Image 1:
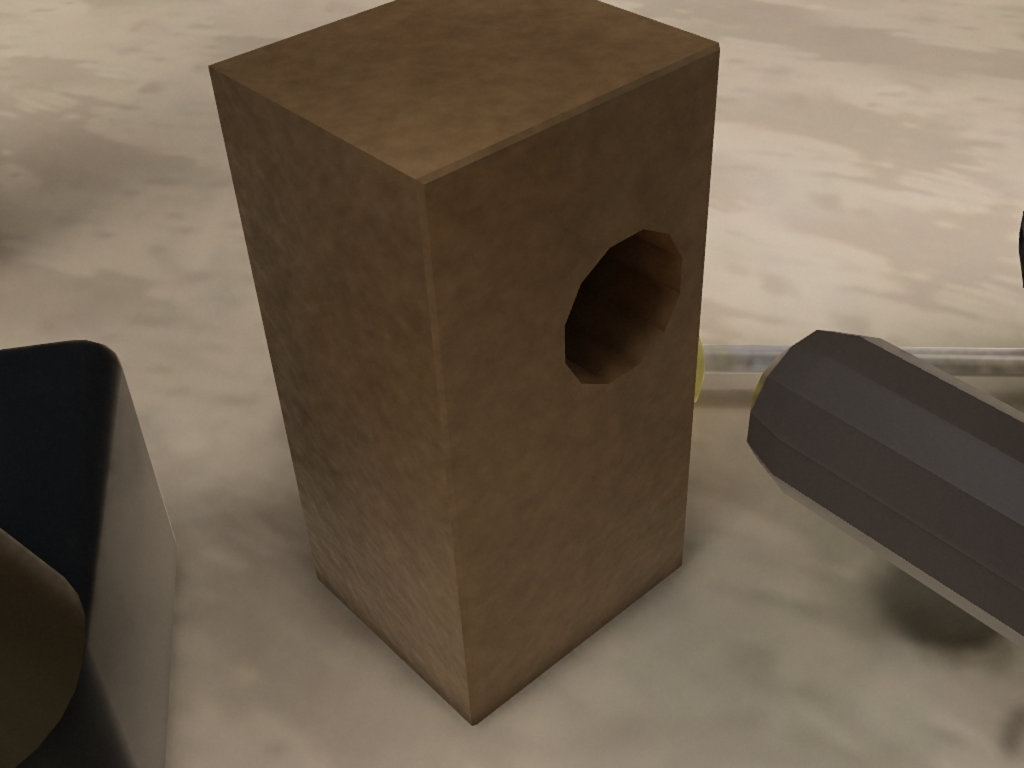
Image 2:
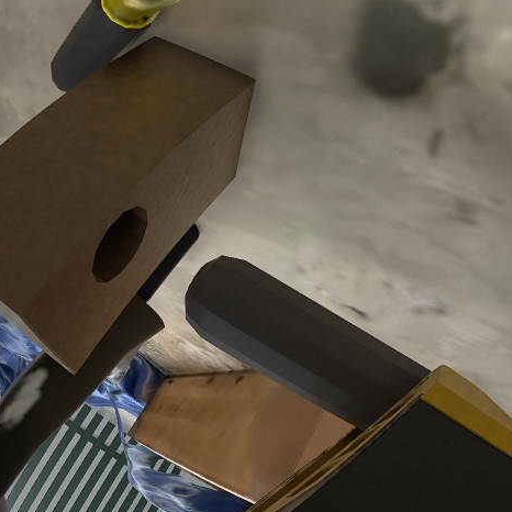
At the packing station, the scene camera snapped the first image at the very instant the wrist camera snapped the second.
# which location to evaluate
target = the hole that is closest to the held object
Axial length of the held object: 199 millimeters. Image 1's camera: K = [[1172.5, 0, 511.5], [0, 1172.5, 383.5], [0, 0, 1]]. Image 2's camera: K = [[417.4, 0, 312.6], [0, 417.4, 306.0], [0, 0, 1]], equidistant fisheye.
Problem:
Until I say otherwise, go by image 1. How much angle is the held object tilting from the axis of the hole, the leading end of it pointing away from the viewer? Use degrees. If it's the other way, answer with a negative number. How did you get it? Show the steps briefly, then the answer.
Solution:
Leading end at (776, 385)
30 mm back along its center line: (974, 497)
If it were straight, that would be at (974, 494)
The difference has a component of 0.8 px away from the viewer
At about 2.37 px/mm, that's 0.8 / 2.37 = 0.3 mm
Its tail end leans asin(0.3 / 30) = 1° that way, so its leading end points toward the viewer
Answer: -1
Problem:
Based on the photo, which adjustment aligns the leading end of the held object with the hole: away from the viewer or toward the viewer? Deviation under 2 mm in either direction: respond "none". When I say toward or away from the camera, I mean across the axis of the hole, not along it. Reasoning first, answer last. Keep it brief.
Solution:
Image 1: leading end at (776, 385), hole at (625, 309)
Image 2: leading end at (196, 281), hole at (121, 245)
Let g be the gap along the axis, d the offset away from image 1's camera, and s the offset downward in image 1
s ≈ -1.0 mm
In image 1 it looks 23.1 mm out along the axis: 0.83 g + 0.56 d = 23.1
In image 2 it looks -2.6 mm across the axis (down is positive): -0.91 d - 0.41 s = -2.6
Solving: g = 25.6 mm, d = 3.3 mm
Answer: toward
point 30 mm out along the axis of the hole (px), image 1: (789, 401)
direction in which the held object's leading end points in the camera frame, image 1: [-0.67, -0.45, 0.59]
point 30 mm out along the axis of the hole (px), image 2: (205, 299)
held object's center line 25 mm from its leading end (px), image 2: (276, 329)
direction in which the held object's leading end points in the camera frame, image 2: [-0.86, -0.50, -0.03]
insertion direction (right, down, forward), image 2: [-0.86, -0.52, -0.03]
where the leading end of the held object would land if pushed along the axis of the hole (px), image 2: (123, 235)
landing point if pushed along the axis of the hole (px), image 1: (639, 309)
